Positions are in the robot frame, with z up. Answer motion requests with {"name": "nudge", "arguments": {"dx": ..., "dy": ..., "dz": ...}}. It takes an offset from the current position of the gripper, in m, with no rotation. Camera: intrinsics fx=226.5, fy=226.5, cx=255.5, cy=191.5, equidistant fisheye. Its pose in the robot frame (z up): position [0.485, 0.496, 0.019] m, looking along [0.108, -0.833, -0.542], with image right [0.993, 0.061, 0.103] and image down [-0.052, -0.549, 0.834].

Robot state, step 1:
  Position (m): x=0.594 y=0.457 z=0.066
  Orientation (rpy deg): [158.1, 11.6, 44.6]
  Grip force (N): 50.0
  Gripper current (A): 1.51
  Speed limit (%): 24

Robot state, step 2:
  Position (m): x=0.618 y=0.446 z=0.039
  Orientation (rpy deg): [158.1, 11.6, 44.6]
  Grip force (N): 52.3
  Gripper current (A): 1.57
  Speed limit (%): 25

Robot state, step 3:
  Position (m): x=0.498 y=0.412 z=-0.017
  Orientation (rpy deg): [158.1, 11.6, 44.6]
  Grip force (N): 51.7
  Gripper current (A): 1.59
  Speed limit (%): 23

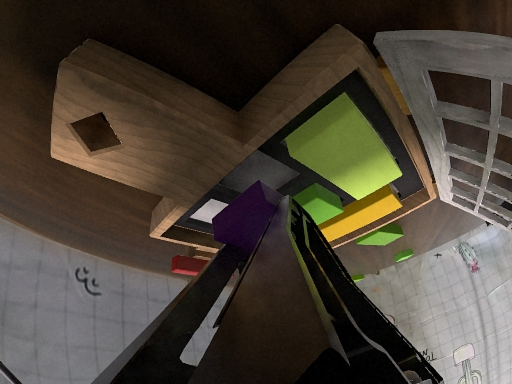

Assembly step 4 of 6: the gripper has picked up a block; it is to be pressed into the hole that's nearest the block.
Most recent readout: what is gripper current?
1.59 A

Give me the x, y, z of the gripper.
x=0.498 y=0.412 z=-0.017

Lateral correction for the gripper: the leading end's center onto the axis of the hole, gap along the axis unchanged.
{"name": "nudge", "arguments": {"dx": 0.002, "dy": 0.004, "dz": 0.000}}
